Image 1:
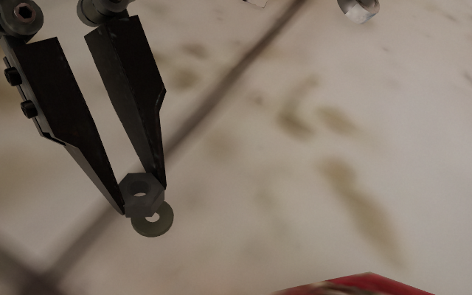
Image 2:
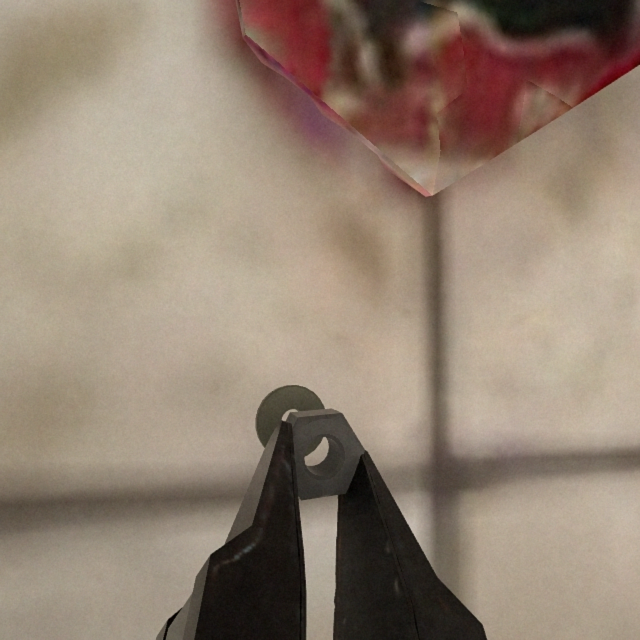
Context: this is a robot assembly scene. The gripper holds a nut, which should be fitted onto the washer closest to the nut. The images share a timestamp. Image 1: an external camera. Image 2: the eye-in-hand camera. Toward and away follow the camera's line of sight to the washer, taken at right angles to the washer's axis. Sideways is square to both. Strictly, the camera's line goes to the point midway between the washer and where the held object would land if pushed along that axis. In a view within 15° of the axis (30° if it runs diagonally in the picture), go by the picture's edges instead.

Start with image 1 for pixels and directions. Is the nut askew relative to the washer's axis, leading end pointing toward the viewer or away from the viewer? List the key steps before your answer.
If it were straight, the nut would be seen about 31° from end-on
It's seen about 37° from end-on
Its tail end leans 37 - 31 = 6° away from the viewer, so its leading end points toward the viewer
Answer: toward
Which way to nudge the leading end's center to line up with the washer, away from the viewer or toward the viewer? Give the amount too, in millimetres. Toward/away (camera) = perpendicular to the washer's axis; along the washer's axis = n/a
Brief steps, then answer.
Image 1: leading end at (140, 201), washer at (152, 215)
Image 2: leading end at (311, 447), washer at (293, 422)
Let g be the gap along the axis, d the offset away from image 1's camera, and s the offset to the right in image 1
s ≈ -4.4 mm
In image 1 it looks 5.1 mm out along the axis: 0.49 g + 0.87 d + 0.03 s = 5.1
In image 2 it looks 4.6 mm out along the axis: 0.31 g - 0.61 d - 0.73 s = 4.6
Solving: g = 7.7 mm, d = 1.7 mm
Answer: toward, 1.7 mm
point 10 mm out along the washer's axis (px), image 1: (152, 201)
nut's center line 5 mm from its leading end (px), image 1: (139, 192)
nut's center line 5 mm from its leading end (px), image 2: (318, 453)
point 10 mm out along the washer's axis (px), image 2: (308, 425)
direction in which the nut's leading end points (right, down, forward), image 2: [-0.30, 0.05, 0.95]
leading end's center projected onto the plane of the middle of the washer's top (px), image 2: (299, 443)
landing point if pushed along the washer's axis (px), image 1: (140, 212)
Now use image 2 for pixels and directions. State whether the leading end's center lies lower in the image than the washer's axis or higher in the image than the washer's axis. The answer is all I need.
lower
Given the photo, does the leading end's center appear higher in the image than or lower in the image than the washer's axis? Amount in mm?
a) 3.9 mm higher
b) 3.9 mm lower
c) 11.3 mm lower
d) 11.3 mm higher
b
